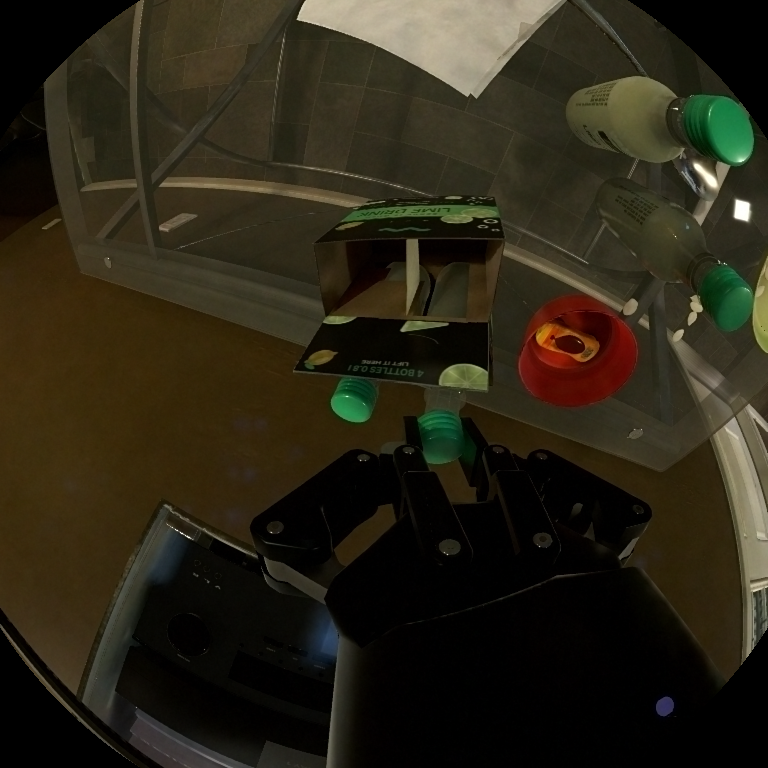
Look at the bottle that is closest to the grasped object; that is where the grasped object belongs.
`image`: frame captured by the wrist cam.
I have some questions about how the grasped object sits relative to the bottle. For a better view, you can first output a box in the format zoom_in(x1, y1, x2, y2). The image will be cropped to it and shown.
zoom_in(390, 380, 490, 480)
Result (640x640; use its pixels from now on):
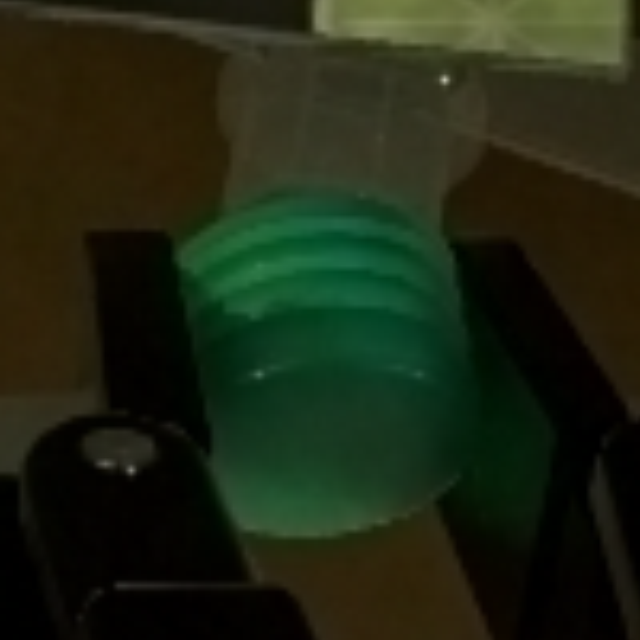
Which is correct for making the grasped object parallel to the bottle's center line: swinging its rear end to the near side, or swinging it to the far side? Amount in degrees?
4° to the far side
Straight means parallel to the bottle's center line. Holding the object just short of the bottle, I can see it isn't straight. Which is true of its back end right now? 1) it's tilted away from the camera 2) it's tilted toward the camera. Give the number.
2
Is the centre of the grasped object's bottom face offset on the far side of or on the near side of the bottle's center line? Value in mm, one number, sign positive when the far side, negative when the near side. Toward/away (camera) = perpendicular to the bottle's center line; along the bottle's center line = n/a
-4.5
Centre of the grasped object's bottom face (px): (305, 292)
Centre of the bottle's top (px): (327, 246)
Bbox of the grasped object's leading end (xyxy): [151, 188, 458, 384]
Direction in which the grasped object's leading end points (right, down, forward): [0.01, -0.69, 0.73]
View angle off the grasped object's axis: 52°
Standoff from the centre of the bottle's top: 8.6 mm
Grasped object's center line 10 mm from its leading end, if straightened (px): (285, 390)
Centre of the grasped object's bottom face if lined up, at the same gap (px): (312, 324)
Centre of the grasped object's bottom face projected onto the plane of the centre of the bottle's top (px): (320, 212)
